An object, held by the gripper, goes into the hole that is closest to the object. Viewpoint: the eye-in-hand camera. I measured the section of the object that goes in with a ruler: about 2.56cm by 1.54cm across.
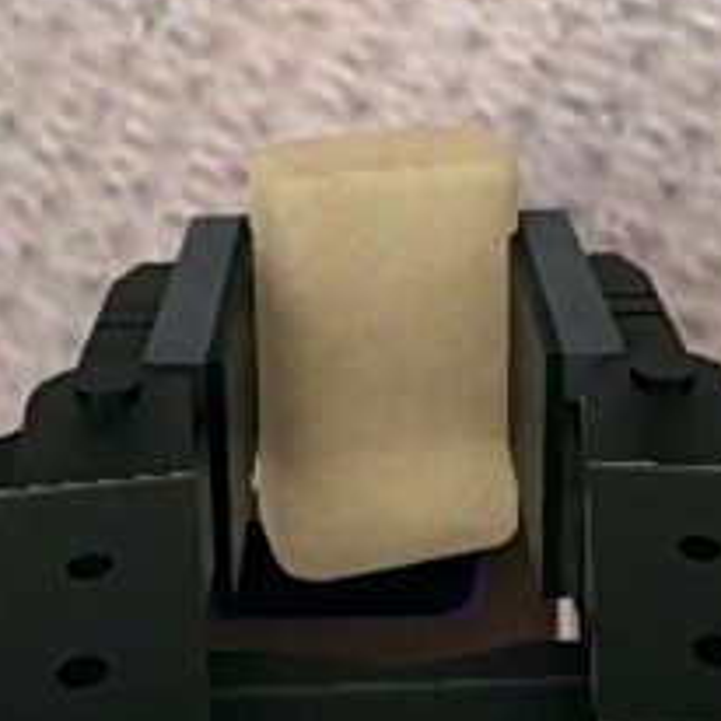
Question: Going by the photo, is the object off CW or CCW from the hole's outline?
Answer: It's off 23.1° CCW.
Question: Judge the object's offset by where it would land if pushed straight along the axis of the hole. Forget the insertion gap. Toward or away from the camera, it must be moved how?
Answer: Toward the camera
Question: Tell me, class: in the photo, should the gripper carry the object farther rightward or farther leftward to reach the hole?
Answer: It should carry it farther leftward.
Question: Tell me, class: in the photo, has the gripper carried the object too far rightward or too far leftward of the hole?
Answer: It has carried it too far rightward.
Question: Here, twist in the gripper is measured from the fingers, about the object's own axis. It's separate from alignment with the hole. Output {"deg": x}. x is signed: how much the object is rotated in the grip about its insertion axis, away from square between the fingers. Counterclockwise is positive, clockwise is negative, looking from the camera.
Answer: {"deg": 14.9}
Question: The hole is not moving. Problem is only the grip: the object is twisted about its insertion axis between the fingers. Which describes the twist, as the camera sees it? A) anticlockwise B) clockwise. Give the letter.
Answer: A
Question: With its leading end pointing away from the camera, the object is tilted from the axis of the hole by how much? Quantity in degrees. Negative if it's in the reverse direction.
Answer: +1.5
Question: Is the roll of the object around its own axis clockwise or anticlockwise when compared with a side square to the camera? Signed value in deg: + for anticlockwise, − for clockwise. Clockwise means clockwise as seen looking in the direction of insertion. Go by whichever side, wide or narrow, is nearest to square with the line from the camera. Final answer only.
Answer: +15.6
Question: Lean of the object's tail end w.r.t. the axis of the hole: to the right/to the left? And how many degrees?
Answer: 3.2° right
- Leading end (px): (388,531)
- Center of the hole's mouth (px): (340,565)
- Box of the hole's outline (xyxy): [195, 518, 479, 618]
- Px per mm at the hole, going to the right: 9.9
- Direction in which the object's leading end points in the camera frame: [0.00, 0.98, 0.22]
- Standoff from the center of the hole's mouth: 0.8 mm
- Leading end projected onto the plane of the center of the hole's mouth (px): (388,538)
